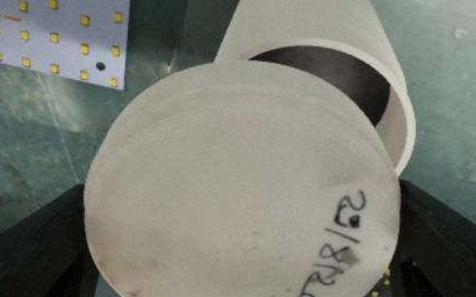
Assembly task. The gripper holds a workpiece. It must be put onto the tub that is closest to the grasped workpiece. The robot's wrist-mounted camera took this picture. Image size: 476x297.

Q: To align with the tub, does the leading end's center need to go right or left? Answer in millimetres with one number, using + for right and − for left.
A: +13.2
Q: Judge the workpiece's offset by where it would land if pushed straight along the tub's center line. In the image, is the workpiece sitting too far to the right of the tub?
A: No
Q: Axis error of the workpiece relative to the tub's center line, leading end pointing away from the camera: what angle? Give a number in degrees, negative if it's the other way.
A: +1
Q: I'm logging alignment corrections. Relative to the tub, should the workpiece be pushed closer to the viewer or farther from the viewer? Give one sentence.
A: It should be pushed closer to the viewer.
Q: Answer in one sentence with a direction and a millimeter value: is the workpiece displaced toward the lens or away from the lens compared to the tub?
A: It is displaced 3.4 mm away from the lens.
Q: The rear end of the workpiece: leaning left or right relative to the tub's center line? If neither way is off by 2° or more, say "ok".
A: Right
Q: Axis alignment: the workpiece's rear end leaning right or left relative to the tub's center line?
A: Right
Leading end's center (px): [242, 184]
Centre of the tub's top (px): [303, 135]
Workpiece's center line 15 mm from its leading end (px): [242, 239]
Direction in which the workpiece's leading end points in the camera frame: [0.00, -0.42, 0.91]
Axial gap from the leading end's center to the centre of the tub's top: 15.7 mm
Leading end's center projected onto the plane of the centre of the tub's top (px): [250, 140]
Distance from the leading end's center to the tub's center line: 13.6 mm
